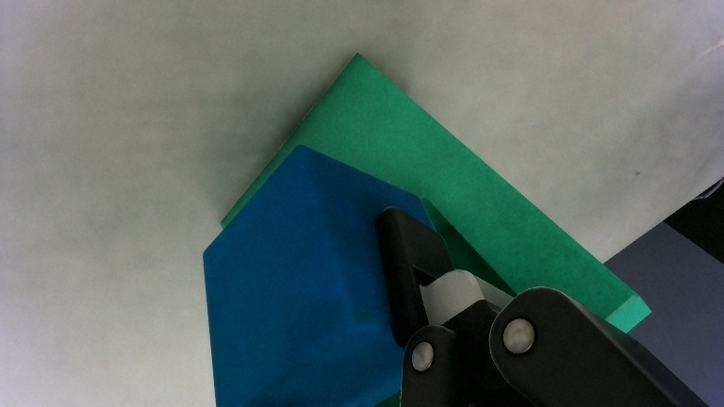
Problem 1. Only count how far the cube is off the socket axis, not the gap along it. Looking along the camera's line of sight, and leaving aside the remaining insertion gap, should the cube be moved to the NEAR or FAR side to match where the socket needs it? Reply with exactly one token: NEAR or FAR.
NEAR
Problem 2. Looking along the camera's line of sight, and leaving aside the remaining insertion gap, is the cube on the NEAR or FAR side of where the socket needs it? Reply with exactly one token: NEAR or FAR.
FAR
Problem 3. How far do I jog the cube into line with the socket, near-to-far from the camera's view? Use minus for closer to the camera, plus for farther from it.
-3.6 mm
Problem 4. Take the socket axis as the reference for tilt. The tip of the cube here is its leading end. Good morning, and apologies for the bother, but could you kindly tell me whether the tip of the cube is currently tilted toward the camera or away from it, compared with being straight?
Toward
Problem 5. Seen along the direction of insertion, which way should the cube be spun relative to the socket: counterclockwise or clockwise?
It should be spun counterclockwise.
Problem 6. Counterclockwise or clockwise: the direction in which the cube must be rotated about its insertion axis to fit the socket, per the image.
counterclockwise
